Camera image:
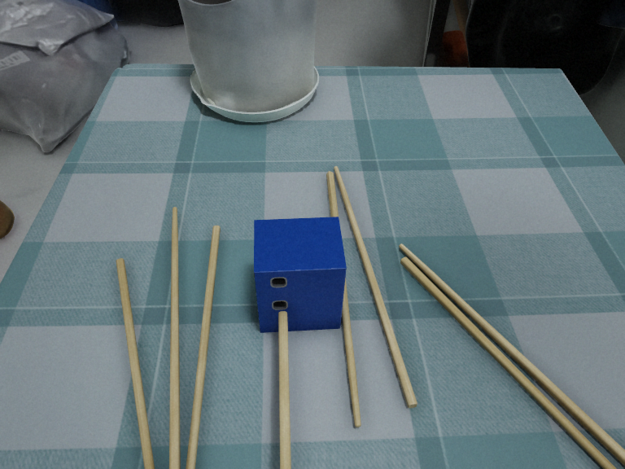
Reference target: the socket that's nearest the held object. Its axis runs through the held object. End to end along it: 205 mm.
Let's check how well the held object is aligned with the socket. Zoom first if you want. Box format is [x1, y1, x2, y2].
[220, 270, 320, 370]
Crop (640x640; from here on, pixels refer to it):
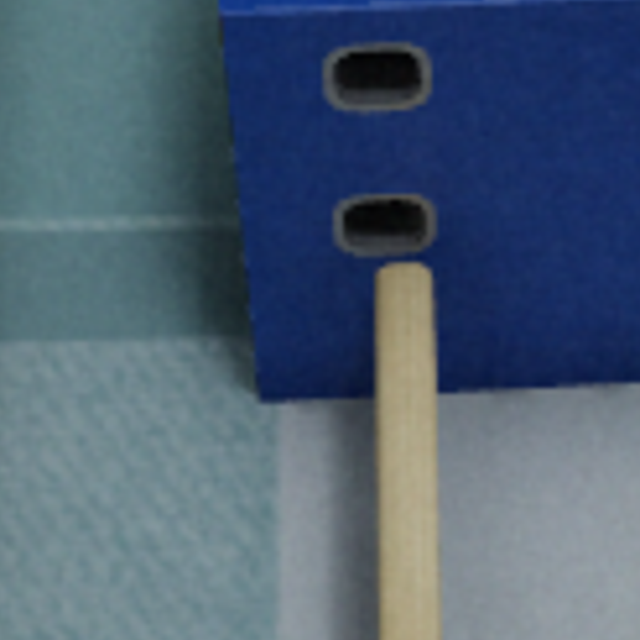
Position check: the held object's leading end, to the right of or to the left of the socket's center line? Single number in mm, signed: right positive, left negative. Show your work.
Leading end at (404, 280), socket at (384, 225)
Gap along the axis ≈ 2.4 mm
Pushed straight in, it lands at (403, 258)
Its miss has a component of 17.3 px right
Scale that way ≈ 11.27 px/mm
Offset = 17.3 / 11.27 = 1.5 mm
Answer: +1.5
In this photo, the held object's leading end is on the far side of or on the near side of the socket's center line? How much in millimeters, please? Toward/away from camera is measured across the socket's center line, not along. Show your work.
Leading end at (404, 280), socket at (384, 225)
Gap along the axis ≈ 2.4 mm
Pushed straight in, it lands at (403, 258)
Its miss has a component of 34.1 px to the far side
Scale that way ≈ 6.66 px/mm
Offset = 34.1 / 6.66 = 5.1 mm
Answer: 5.1 mm to the far side
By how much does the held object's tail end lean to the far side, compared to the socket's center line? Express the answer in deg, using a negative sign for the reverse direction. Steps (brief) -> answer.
Leading end at (404, 280)
30 mm back along its center line: (408, 559)
If it were straight, that would be at (416, 583)
The difference has a component of 22.1 px to the near side
At about 6.3 px/mm, that's 22.1 / 6.3 = 3.5 mm
Its tail end leans asin(3.5 / 30) = 7° that way, so its leading end points to the far side
Answer: -7
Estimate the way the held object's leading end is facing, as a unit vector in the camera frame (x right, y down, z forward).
[-0.06, -0.64, 0.77]
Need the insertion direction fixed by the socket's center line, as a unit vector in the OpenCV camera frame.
[-0.07, -0.72, 0.69]
